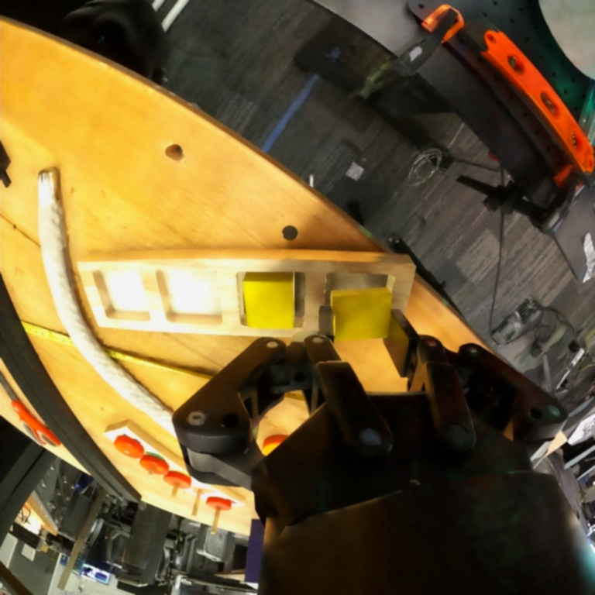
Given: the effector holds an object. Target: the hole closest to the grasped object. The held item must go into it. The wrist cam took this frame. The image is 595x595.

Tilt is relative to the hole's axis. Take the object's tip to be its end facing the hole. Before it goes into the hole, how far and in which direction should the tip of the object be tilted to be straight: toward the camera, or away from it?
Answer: 11.3° toward the camera

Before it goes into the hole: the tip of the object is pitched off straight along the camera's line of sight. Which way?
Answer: Away from the lens

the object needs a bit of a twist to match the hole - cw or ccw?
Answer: cw

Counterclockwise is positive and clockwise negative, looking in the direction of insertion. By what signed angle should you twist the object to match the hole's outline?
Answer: -6.1°

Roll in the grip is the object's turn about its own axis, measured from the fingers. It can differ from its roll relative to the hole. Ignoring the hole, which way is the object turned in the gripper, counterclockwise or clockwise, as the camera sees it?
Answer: It's turned counterclockwise in the gripper.

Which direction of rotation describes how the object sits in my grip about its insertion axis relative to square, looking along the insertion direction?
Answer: Counterclockwise
